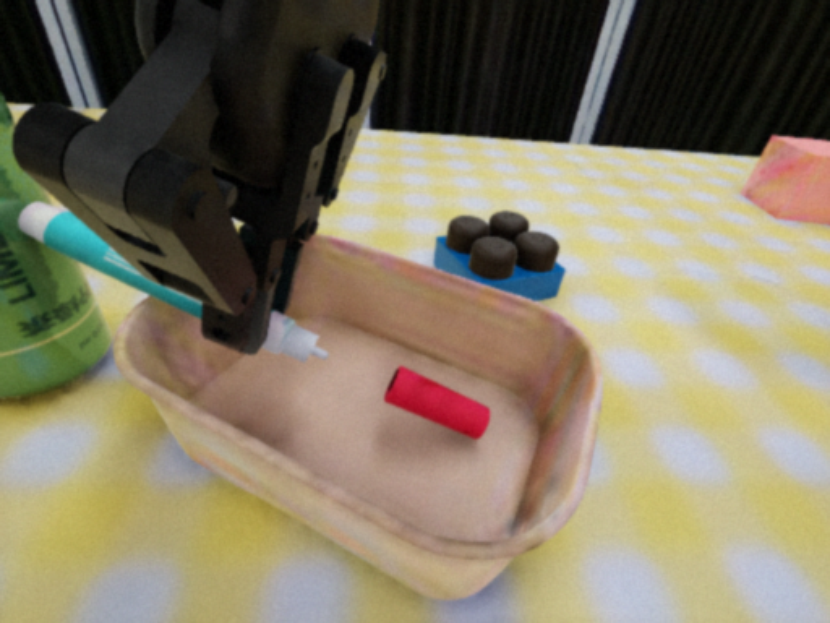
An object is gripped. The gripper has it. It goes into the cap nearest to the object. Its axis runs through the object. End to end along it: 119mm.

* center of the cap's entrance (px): x=392, y=383
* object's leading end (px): x=328, y=357
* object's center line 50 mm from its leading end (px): x=211, y=301
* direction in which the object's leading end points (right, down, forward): [0.88, 0.45, 0.14]
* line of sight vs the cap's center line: 82°
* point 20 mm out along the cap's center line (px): x=347, y=363
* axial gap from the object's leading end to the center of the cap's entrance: 28.2 mm
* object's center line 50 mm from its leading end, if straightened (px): x=211, y=304
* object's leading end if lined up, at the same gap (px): x=329, y=354
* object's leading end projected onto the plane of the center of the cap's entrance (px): x=390, y=385
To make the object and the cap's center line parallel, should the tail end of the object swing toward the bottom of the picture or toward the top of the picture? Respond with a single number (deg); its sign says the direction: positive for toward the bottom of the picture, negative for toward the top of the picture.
1
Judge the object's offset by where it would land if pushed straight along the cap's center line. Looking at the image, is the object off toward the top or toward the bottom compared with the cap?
It's off toward the bottom of the image.
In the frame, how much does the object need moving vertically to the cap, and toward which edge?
1.2 mm, toward the top edge
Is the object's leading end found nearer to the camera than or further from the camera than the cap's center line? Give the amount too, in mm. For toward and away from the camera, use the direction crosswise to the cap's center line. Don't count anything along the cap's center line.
Unclear from this view: probably between 15.0 mm nearer and 6.0 mm further. A closer look or another angle would help.
